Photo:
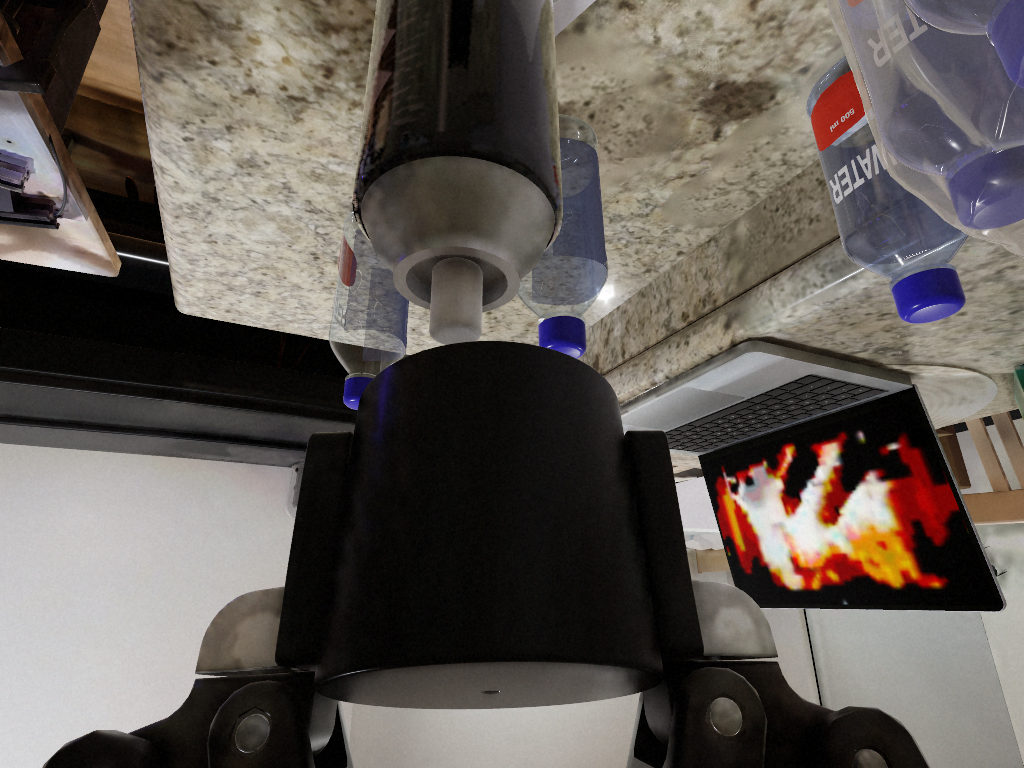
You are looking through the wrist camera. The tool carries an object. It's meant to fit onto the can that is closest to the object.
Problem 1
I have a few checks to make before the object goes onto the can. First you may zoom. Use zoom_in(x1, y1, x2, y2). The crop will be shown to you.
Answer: zoom_in(250, 260, 750, 760)
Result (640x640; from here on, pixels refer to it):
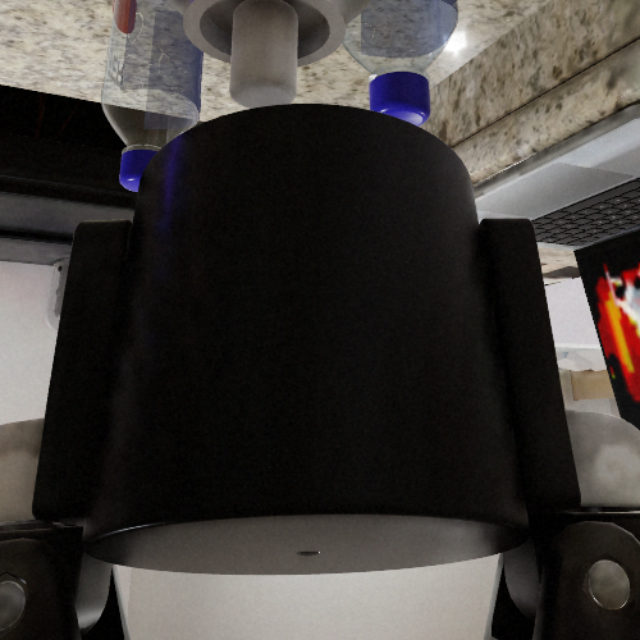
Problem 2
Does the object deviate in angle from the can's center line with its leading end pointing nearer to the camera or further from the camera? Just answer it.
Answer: further
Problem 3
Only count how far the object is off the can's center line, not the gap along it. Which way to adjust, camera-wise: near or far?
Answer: Far.
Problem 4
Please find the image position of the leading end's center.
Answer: (307, 208)
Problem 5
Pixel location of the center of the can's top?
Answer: (263, 98)
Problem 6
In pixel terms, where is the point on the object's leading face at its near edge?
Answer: (315, 101)
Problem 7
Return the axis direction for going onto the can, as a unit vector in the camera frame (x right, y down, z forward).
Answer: [-0.01, -0.93, 0.36]
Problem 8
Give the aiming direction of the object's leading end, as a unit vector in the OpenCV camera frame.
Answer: [-0.03, -0.81, 0.59]
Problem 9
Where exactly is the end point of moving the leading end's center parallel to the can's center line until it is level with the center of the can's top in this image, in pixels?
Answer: (308, 79)
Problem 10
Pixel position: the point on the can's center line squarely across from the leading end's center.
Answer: (258, 221)
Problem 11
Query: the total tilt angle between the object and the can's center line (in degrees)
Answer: 15
